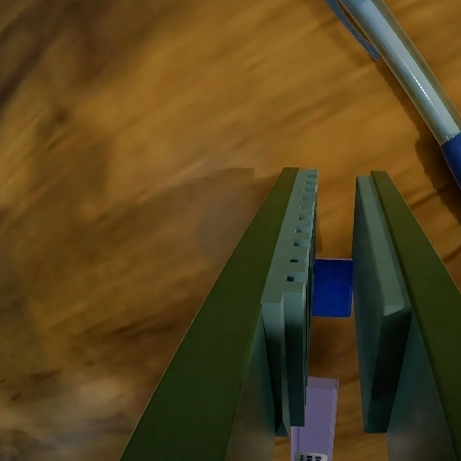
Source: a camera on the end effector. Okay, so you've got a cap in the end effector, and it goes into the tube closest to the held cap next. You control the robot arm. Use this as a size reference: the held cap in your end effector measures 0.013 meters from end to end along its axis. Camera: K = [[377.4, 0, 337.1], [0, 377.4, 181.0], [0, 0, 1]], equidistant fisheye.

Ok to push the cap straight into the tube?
Not yet. Tilt the cap's tail end 11° closer to the camera, pivoting on its leading end. Twist it 6° clockwise, as seen from its tail end. Shift the cap 2.3 mm left and 2.7 mm closer to the camera. Then guide it straight in.
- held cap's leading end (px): (329, 315)
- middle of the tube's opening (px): (315, 382)
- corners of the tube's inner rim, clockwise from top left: (296, 375), (336, 379), (335, 388), (293, 384)
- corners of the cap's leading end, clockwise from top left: (308, 312), (350, 314), (351, 317), (308, 316)
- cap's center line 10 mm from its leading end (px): (331, 271)
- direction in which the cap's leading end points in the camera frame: [-0.04, 0.99, -0.12]
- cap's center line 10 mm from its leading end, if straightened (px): (332, 273)
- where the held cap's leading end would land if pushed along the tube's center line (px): (325, 376)
